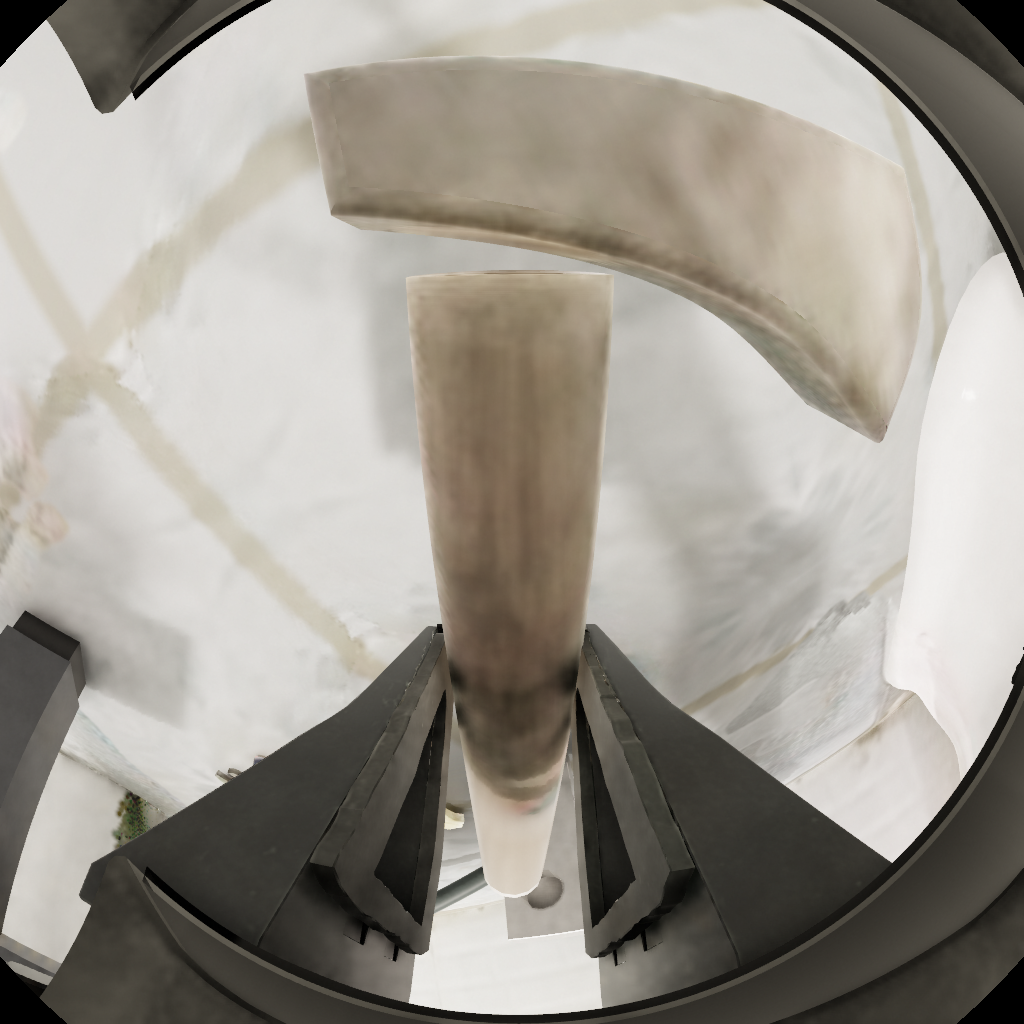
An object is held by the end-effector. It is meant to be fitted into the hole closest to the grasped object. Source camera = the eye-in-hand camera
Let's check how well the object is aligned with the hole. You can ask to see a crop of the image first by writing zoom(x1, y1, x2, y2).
zoom(390, 760, 630, 1000)
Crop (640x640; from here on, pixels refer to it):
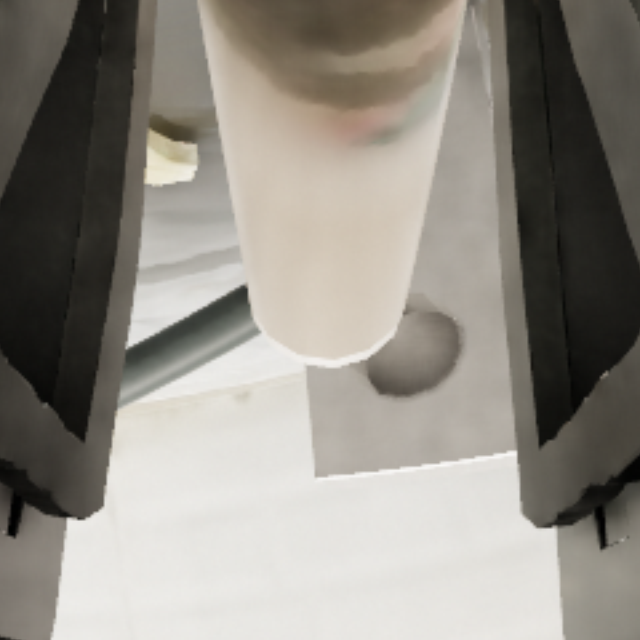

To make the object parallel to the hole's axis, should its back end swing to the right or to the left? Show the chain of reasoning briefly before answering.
Leading end at (327, 299)
50 mm back along its center line: (319, 209)
If it were straight, that would be at (239, 224)
The difference has a component of 76.6 px to the right
At about 7.09 px/mm, that's 76.6 / 7.09 = 10.8 mm
Its back end leans asin(10.8 / 50) = 12° that way, so its leading end points to the left
Final answer: left

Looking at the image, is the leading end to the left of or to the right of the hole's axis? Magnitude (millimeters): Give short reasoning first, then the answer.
Leading end at (327, 299), hole at (402, 343)
Gap along the axis ≈ 82.5 mm
Pushed straight in, it lands at (417, 370)
Its miss has a component of 14.5 px to the right
Scale that way ≈ 4.41 px/mm
Offset = 14.5 / 4.41 = 3.3 mm
Final answer: right, 3.3 mm

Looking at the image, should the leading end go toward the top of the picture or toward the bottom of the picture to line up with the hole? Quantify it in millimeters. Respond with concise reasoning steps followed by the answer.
Leading end at (327, 299), hole at (402, 343)
Gap along the axis ≈ 82.5 mm
Pushed straight in, it lands at (417, 370)
Its miss has a component of 27.8 px toward the bottom of the picture
Scale that way ≈ 3.94 px/mm
Offset = 27.8 / 3.94 = 7.1 mm
Final answer: up, 7.1 mm

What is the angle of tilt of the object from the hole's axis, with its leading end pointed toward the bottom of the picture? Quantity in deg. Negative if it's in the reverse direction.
2

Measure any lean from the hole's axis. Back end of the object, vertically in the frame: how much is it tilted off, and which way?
2°, up

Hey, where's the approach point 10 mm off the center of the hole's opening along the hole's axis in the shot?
(393, 336)

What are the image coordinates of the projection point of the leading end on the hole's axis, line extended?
(309, 264)
